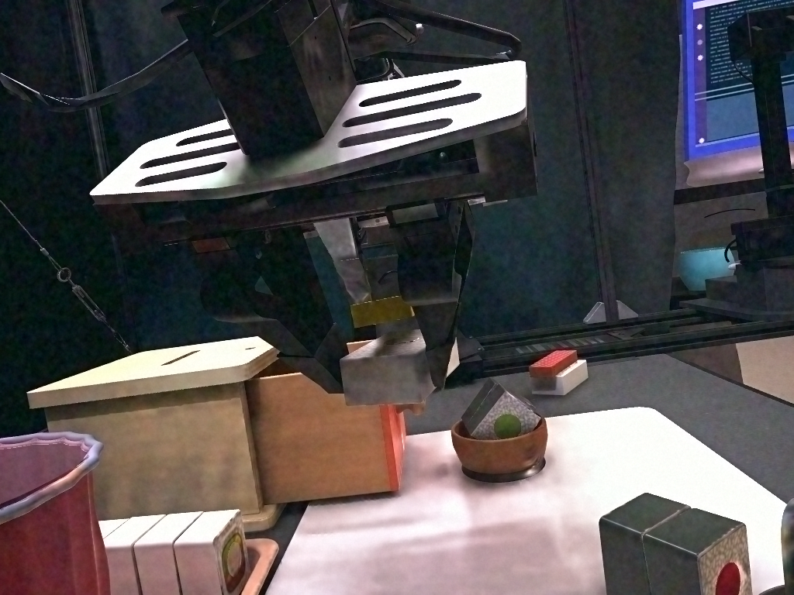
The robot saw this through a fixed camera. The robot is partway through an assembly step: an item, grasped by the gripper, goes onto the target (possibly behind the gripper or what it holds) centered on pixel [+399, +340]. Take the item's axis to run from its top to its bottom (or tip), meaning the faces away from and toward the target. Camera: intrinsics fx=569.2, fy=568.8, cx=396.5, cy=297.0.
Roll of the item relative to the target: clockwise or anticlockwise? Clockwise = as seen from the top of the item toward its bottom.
anticlockwise
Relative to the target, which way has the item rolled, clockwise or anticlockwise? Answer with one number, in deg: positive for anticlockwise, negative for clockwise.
13
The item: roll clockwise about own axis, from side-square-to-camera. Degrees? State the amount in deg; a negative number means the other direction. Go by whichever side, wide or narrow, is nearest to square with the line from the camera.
7
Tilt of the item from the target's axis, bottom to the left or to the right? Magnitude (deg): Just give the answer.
right, 3°
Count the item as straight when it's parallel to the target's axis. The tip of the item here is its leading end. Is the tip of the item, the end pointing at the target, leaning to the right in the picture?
Yes
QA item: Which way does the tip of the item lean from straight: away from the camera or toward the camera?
The tip leans 5° toward the camera.
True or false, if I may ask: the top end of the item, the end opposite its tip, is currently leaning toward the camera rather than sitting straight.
False
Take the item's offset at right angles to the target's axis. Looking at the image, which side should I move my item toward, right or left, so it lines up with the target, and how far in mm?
Right, 1 mm
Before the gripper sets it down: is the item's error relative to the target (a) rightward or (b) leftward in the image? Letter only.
b
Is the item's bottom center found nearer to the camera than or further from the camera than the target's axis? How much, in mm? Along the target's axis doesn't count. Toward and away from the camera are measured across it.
Hard to tell from this view: probably between 1 mm further and 15 mm further. A closer look or another angle would help.
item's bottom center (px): (393, 318)
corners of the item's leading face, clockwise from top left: (354, 329), (379, 318), (424, 310), (412, 317)
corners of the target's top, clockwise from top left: (332, 359), (388, 330), (455, 324), (415, 352)
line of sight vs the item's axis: 88°
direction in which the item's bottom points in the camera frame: [0.19, 0.98, 0.00]
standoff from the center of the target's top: 10 mm
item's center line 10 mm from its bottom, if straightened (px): (391, 297)
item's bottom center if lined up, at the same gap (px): (396, 318)
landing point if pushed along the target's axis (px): (397, 339)
